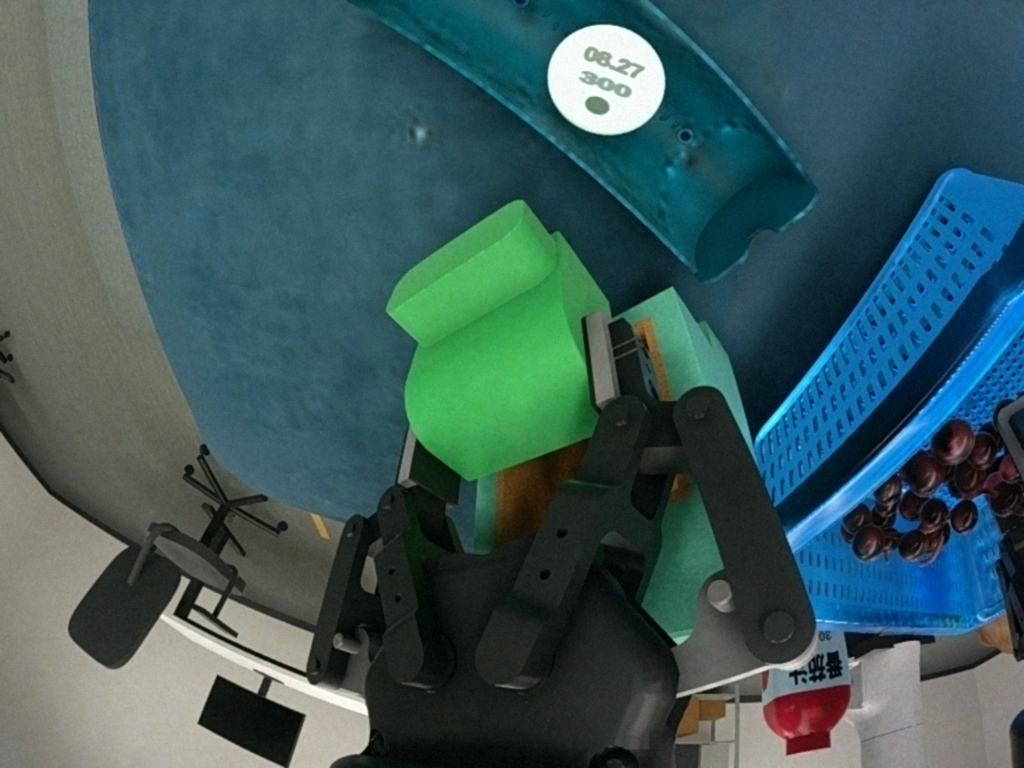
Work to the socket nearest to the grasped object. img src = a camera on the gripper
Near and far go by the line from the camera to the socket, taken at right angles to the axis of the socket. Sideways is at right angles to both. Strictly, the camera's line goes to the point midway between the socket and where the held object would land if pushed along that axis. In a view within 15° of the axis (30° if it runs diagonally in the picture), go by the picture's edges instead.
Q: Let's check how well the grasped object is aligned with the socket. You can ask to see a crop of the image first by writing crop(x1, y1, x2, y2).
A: crop(310, 190, 790, 670)
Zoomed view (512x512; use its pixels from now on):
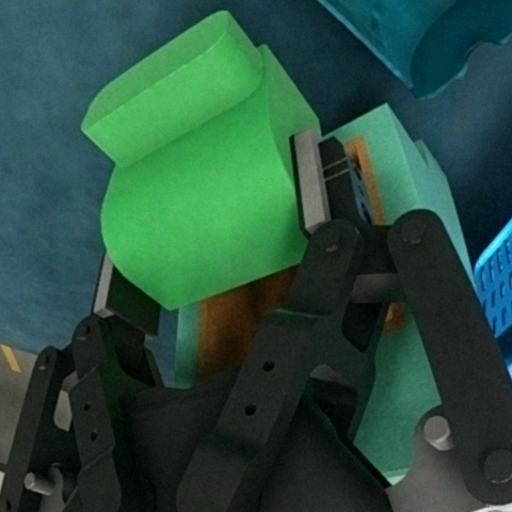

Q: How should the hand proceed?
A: Tilt the grasped object's rear end 6° down in the image, pivoting on its leading end. Shift the grasped object 5.5 mm down in the image and 16.8 mm toward the camera. Then guide it straight in.

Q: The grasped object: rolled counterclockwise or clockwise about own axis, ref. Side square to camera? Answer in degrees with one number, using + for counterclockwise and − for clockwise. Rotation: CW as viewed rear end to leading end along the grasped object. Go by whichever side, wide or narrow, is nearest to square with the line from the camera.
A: -29

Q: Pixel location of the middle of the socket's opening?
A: (283, 259)

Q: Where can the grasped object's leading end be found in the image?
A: (247, 210)

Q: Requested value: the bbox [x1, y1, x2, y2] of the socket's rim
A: [204, 145, 392, 376]

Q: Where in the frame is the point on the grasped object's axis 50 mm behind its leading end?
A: (155, 110)

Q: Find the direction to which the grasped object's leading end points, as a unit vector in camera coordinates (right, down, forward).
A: [0.58, 0.60, 0.55]

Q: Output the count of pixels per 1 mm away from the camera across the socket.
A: 2.1

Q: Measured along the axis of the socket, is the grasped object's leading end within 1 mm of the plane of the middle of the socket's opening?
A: No

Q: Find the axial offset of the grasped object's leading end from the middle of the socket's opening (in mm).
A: 12.2 mm

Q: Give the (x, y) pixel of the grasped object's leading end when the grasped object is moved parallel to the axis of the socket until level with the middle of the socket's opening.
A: (268, 226)

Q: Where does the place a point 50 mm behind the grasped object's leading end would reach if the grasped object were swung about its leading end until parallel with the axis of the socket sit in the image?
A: (144, 125)
